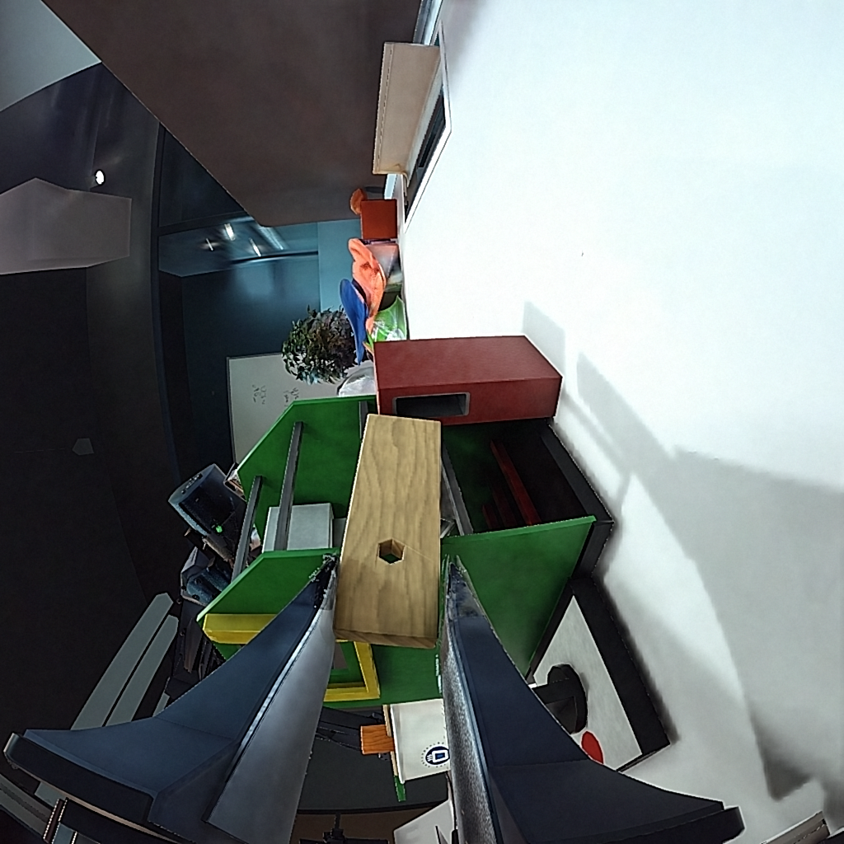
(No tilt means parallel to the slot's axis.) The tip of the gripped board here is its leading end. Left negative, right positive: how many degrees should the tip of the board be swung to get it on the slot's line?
-11°
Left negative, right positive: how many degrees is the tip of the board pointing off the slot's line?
11°
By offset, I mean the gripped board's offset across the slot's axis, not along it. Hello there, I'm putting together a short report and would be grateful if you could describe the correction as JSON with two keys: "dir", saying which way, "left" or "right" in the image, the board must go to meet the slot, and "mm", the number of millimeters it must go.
{"dir": "right", "mm": 11.9}
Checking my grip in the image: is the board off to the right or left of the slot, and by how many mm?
Left, 11.9 mm
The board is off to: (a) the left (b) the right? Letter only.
a
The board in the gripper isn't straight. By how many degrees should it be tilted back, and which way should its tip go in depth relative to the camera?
4°, tip away from the camera
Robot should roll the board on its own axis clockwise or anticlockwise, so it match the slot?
anticlockwise
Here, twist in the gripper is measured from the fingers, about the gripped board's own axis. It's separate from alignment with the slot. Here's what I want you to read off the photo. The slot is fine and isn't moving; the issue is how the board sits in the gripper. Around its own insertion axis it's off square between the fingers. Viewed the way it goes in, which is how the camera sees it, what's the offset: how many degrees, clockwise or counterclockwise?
5 degrees clockwise
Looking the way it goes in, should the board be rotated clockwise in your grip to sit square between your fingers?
No
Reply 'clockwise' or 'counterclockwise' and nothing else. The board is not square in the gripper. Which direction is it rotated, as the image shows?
clockwise
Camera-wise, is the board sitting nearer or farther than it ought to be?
nearer
